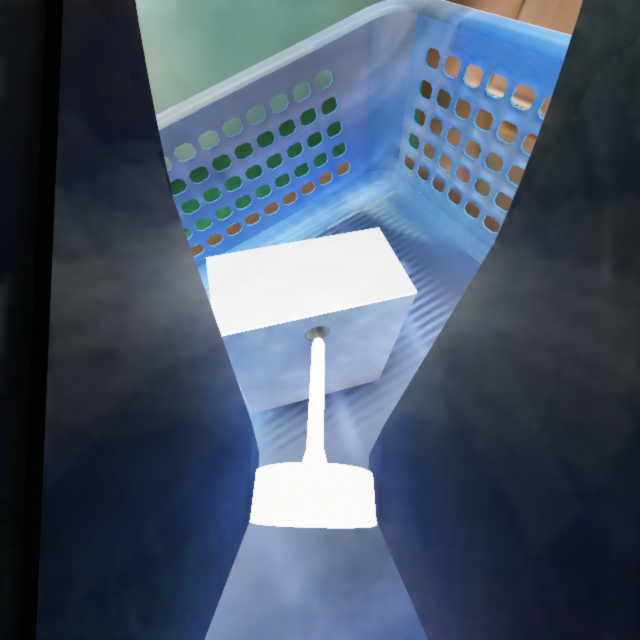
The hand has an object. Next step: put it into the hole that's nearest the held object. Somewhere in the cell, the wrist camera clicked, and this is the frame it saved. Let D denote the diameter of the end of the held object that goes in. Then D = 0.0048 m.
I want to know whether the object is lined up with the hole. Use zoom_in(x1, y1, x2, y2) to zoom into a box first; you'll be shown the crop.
zoom_in(250, 310, 390, 450)
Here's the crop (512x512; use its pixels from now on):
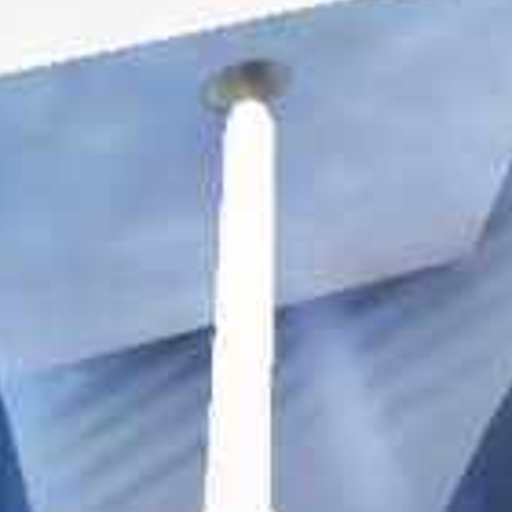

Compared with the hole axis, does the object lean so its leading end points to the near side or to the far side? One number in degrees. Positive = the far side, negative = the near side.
4

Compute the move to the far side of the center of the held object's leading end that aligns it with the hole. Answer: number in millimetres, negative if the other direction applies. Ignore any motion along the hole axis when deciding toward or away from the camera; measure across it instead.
-4

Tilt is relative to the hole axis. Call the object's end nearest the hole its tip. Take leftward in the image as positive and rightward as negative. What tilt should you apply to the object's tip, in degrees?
17°

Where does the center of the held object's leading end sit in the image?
(250, 109)

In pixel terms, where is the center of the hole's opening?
(246, 85)

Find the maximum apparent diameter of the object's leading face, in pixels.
42 px

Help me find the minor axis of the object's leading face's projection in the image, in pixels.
22 px

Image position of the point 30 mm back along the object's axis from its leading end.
(241, 408)

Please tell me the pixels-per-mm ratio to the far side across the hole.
5.2

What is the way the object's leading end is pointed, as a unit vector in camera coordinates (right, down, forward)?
[0.02, -0.81, 0.58]

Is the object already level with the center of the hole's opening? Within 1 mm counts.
yes

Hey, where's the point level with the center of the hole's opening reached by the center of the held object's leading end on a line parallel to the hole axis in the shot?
(248, 104)

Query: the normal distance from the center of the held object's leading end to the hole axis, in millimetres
4 mm
